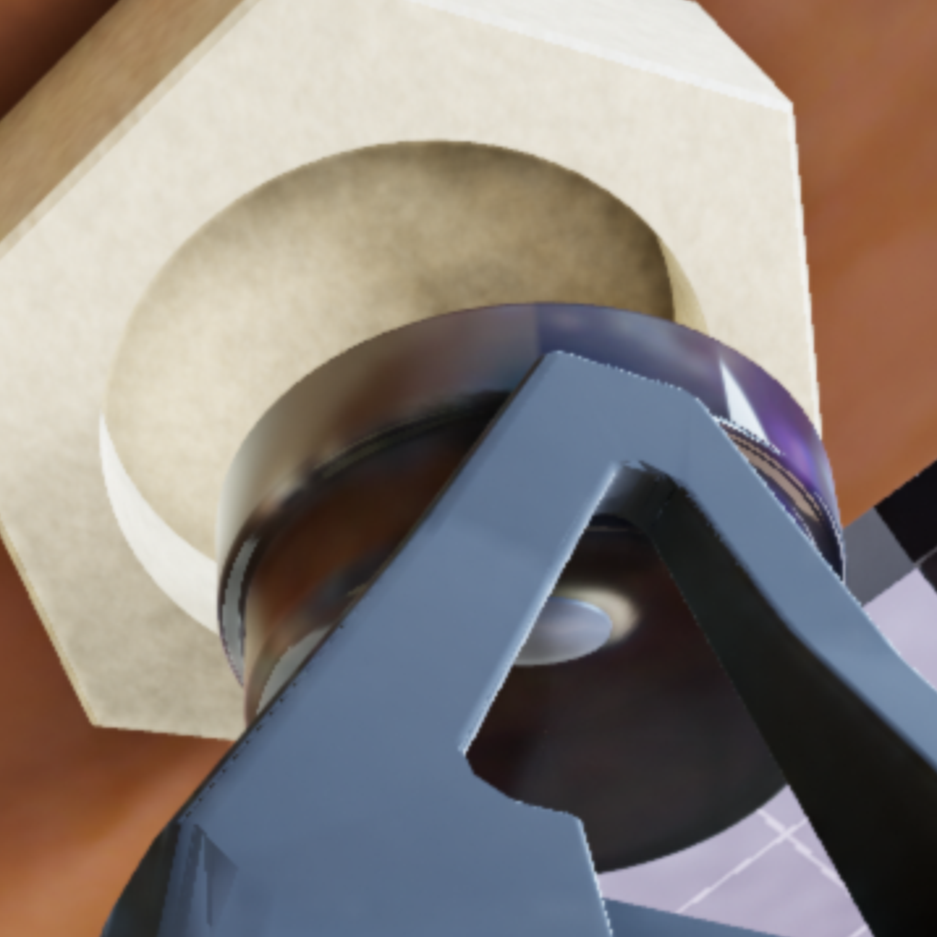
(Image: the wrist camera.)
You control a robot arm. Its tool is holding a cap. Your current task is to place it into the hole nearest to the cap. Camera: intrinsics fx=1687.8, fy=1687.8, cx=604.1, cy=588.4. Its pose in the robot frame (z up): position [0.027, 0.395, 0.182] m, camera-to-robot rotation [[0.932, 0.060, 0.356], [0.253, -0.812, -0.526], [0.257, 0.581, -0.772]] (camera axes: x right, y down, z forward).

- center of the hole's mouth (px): (421, 436)
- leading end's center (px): (530, 543)
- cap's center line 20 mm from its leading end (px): (544, 699)
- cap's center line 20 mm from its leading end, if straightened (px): (578, 664)
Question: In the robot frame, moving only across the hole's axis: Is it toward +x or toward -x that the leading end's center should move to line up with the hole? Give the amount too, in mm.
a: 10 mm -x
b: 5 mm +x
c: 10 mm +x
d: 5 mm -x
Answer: a
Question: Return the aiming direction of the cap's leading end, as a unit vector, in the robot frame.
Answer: [0.10, 0.24, -0.97]
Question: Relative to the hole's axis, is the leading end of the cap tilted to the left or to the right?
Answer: right
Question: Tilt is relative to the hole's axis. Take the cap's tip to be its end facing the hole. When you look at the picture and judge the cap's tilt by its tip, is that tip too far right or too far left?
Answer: The tip is too far right.
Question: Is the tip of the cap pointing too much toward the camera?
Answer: Yes
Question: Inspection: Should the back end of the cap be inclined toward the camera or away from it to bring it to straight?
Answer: The back end should be inclined 9° toward the camera.
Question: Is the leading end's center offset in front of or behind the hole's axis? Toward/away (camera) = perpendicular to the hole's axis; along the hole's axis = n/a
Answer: behind
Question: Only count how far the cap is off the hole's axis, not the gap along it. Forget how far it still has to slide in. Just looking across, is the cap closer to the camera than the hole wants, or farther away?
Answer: farther away
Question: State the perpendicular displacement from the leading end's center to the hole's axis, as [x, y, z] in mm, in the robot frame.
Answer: [-9.9, 4.0, 0.0]
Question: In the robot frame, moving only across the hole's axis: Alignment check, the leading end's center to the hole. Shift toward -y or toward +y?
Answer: +y
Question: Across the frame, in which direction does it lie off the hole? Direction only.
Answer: right
